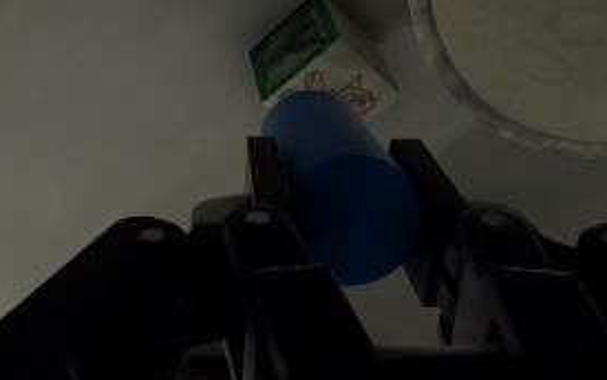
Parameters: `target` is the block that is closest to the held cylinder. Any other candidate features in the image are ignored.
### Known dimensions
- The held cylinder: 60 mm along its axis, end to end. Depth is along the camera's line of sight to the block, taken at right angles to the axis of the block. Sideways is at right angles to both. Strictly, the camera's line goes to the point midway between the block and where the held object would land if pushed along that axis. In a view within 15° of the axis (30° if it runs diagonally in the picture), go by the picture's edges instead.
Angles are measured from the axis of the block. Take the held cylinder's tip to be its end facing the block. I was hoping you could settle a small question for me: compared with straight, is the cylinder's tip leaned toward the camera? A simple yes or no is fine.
No
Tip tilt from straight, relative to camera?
21.4° away from the camera.
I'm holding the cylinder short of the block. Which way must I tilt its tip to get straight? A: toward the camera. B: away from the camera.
A
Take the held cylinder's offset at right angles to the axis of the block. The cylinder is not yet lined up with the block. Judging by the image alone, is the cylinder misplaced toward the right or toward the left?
Toward the left
